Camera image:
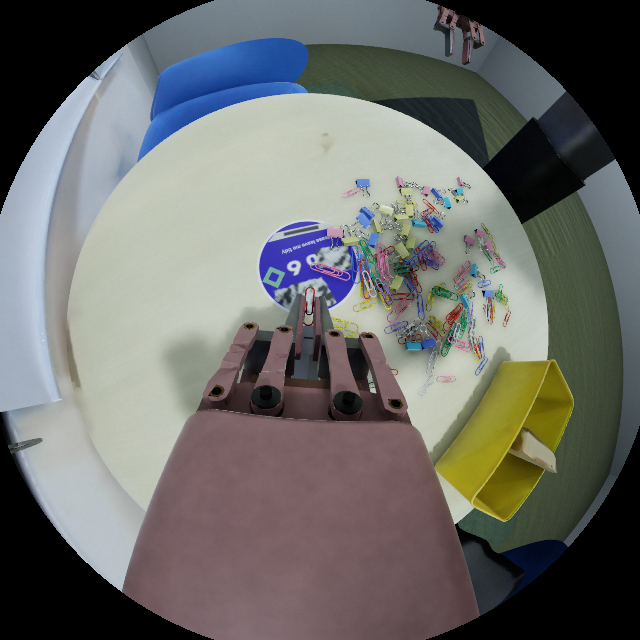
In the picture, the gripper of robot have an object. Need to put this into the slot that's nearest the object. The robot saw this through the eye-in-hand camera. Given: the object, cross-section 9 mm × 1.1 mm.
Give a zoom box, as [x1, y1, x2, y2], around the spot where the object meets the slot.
[250, 280, 350, 380]
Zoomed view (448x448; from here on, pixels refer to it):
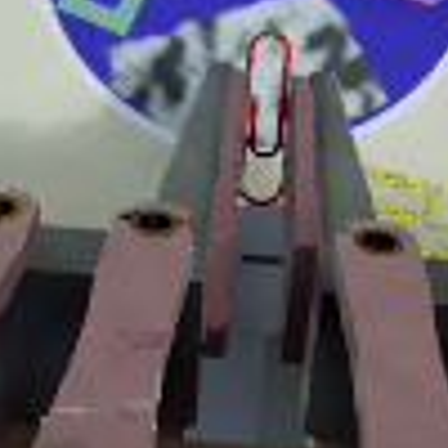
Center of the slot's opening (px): [269, 260]
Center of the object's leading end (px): [259, 205]
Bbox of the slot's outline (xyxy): [240, 254, 298, 266]
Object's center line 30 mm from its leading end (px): [273, 50]
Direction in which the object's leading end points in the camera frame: [-0.10, 0.89, 0.45]
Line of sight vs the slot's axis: 58.4°
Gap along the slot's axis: 10.5 mm
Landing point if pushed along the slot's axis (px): [254, 254]
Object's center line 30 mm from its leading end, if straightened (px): [275, 50]

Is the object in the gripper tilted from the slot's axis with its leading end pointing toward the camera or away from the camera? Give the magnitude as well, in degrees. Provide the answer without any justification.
Away, 0.1°

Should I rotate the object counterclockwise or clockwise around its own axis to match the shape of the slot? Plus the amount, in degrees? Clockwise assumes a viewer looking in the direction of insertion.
Hard to tell from this view: somewhere between 17.0° clockwise and 25.0° counterclockwise. I'd look again from closer, or from another side.

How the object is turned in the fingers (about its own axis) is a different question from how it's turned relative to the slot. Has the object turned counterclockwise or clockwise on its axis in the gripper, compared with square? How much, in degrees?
Unclear from this view: somewhere between 27.0° clockwise and 15.0° counterclockwise. I'd look again from closer, or from another side.

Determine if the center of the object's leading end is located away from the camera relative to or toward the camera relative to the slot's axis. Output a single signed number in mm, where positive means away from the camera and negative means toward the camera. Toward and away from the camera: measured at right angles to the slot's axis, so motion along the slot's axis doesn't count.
1.6
